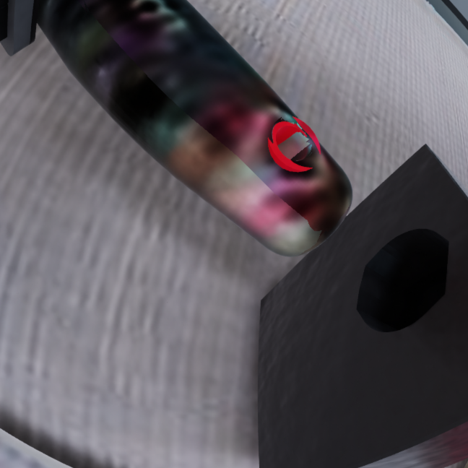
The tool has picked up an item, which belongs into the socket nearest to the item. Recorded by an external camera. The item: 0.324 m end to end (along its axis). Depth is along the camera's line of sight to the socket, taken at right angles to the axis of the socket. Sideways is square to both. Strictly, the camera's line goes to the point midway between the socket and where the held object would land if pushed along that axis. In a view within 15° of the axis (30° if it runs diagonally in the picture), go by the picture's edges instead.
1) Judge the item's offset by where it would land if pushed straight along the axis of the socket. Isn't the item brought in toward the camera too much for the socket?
No
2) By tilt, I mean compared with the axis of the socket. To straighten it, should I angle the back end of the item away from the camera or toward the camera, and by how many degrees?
Toward the camera, 8 degrees
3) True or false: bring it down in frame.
True
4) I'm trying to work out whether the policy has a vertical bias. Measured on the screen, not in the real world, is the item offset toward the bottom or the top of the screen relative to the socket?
Top
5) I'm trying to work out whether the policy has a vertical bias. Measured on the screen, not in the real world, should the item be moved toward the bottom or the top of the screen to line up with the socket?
Bottom
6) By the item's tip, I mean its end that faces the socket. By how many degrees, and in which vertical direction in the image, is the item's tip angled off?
7° down
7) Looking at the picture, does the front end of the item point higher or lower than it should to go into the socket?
lower
